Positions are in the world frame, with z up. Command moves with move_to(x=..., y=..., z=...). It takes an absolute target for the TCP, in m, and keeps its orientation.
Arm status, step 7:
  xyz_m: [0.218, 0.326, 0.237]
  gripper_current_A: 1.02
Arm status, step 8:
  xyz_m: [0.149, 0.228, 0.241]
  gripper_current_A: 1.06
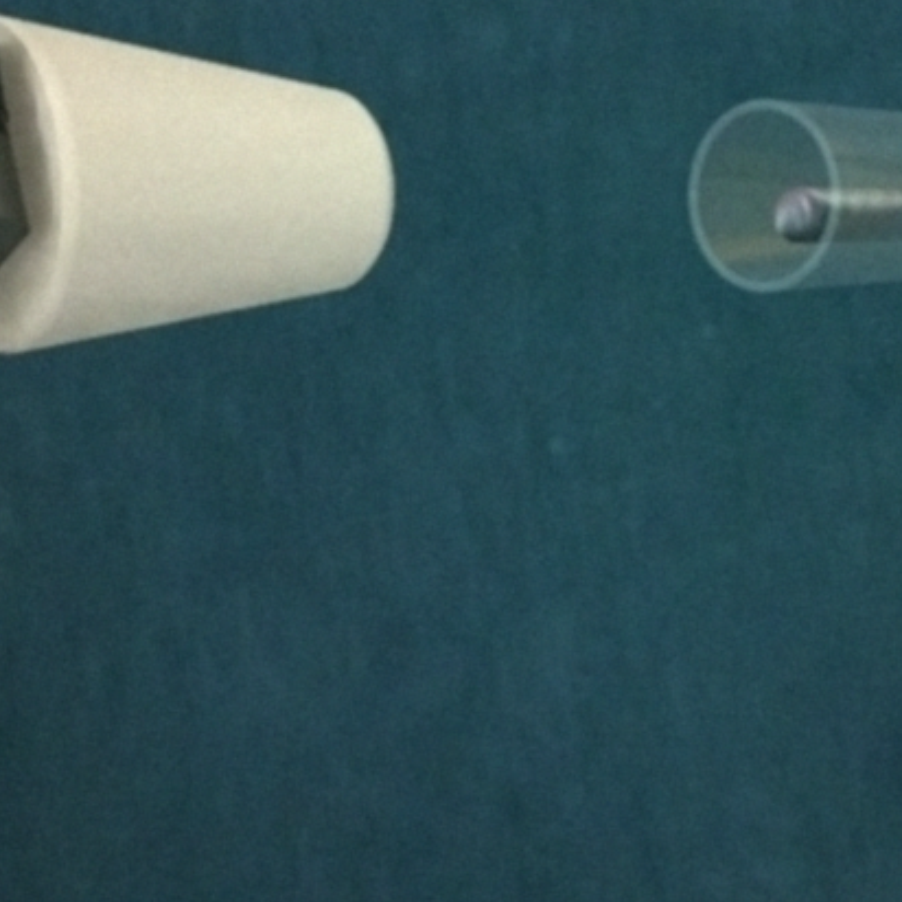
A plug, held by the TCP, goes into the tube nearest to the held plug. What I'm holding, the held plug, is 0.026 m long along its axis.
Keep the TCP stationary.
move_to(x=0.149, y=0.228, z=0.241)

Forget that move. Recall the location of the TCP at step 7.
[0.218, 0.326, 0.237]
